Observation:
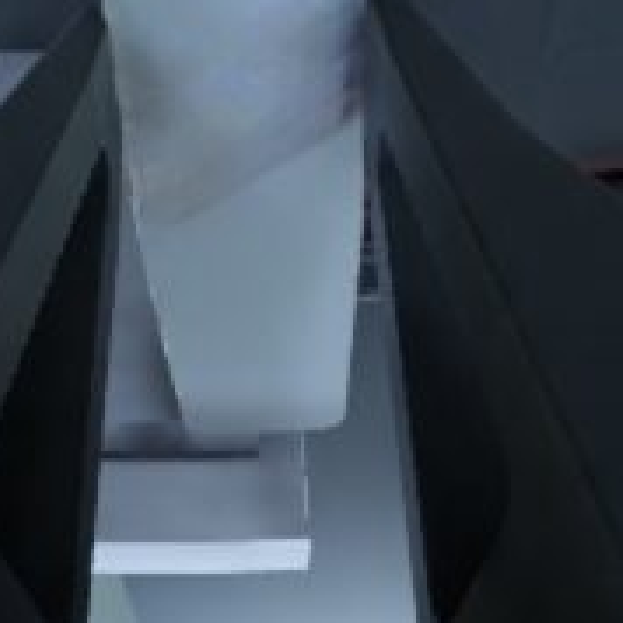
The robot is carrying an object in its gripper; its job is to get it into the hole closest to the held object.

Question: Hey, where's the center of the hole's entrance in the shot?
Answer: (168, 441)

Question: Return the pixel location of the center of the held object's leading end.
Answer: (261, 424)

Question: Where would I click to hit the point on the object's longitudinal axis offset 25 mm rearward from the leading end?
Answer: (257, 348)

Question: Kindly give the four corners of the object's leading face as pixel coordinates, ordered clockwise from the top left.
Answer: (190, 414), (331, 411), (333, 432), (190, 436)

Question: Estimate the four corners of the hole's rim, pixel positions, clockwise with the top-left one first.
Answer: (81, 421), (257, 419), (259, 459), (78, 460)

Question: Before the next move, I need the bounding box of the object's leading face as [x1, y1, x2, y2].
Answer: [190, 411, 333, 436]

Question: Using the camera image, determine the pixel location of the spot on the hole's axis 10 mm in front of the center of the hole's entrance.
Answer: (163, 418)

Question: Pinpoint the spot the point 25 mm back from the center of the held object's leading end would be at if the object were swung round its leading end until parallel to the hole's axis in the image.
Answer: (259, 358)

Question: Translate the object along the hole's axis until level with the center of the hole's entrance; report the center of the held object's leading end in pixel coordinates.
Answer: (261, 429)

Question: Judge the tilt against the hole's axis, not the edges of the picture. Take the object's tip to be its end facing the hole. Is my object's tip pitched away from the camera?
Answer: No.

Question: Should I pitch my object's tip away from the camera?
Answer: Yes.

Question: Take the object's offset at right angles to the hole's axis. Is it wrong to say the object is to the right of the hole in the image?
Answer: No

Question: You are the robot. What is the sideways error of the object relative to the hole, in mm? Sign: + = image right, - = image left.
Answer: +15 mm

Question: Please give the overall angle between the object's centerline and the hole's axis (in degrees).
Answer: 4
